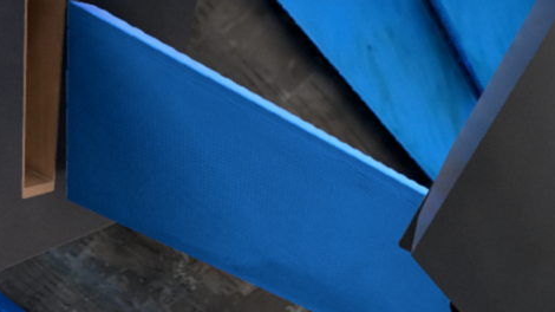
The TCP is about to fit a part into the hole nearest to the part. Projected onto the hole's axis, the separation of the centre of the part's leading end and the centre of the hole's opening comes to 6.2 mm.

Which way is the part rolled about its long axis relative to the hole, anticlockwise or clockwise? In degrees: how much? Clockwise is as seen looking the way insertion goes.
Anticlockwise, 0.7°
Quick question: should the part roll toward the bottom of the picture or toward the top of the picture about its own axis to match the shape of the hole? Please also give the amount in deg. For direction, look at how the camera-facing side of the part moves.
Up, 0.7°
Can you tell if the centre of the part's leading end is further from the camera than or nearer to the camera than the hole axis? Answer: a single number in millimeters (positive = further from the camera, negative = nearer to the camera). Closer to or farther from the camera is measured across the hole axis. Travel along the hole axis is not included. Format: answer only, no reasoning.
+4
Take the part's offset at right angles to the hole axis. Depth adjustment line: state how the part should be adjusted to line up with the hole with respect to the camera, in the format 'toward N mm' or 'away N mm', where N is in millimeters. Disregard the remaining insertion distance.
toward 4 mm
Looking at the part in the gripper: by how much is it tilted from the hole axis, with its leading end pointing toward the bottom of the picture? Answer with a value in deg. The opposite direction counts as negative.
+1.1
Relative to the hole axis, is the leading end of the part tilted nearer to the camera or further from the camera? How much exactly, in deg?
Further, 0.6°
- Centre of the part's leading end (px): [75, 109]
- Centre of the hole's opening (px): [42, 93]
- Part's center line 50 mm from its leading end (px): [230, 187]
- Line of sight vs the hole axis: 51.6°
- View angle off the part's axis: 53.4°
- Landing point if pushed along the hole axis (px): [53, 98]
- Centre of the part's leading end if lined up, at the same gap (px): [65, 104]
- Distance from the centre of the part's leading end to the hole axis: 4 mm
